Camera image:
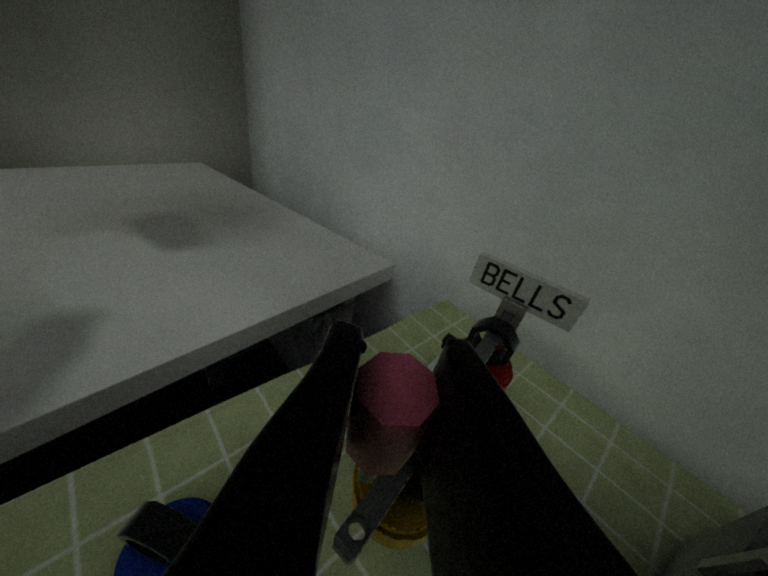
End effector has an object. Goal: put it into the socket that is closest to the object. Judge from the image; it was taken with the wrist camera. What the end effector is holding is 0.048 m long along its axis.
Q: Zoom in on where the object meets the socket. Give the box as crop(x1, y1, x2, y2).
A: crop(280, 406, 450, 576)
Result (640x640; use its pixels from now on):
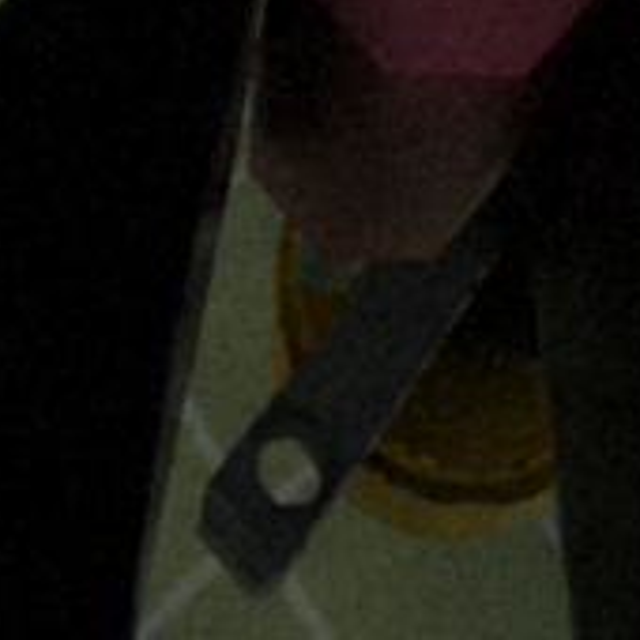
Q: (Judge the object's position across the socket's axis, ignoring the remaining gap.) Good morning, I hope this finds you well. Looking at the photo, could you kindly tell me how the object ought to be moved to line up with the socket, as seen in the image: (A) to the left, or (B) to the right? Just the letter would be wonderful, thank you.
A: B
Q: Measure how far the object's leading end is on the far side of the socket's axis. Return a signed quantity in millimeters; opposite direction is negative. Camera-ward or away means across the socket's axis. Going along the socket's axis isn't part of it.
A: 1.9
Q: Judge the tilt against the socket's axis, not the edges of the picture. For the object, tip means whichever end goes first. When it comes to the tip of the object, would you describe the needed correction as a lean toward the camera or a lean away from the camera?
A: Toward
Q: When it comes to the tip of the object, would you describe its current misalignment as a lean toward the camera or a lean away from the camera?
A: Away
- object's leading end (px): [319, 276]
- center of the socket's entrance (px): [293, 456]
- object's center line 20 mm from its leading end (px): [359, 164]
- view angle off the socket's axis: 17°
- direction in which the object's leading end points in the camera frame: [-0.17, 0.76, 0.63]
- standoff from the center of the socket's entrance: 28.8 mm
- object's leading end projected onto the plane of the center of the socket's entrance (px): [275, 419]
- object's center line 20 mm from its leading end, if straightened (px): [361, 139]
